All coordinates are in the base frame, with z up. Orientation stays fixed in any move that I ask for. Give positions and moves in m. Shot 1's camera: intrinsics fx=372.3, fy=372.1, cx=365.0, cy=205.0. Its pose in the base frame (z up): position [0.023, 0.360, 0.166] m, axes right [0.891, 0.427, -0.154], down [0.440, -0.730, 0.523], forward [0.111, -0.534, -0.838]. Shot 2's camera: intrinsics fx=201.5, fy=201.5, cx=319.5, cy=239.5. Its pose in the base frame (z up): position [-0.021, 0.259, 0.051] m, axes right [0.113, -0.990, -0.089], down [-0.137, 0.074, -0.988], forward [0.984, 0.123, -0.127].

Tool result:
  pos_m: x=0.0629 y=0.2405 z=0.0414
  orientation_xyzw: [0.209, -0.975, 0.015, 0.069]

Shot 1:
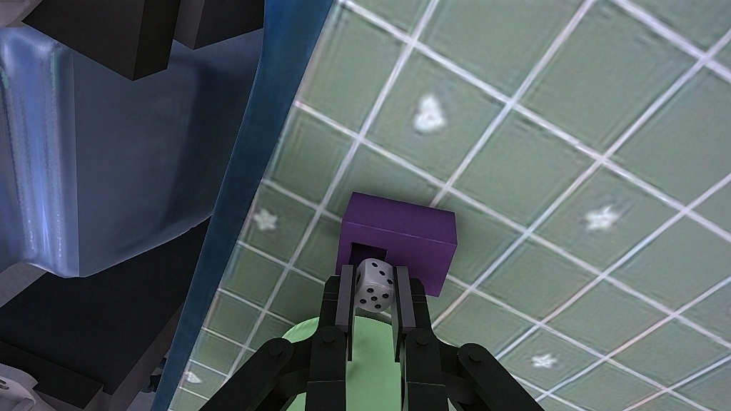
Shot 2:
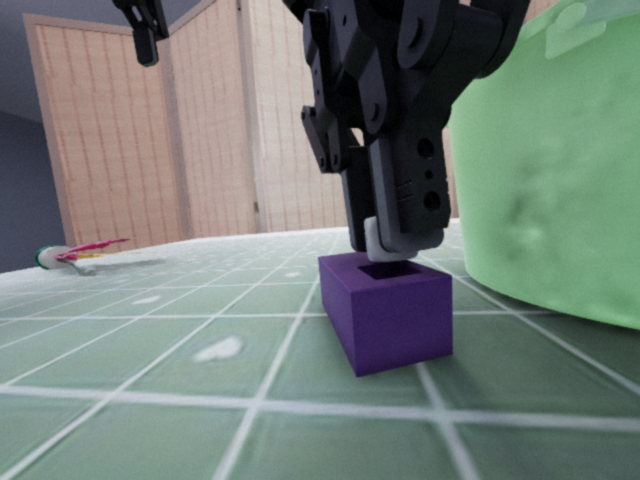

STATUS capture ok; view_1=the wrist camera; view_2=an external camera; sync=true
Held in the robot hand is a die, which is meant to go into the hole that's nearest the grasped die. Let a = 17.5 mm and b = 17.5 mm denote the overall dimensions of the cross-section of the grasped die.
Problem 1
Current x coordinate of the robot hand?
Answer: 0.0629
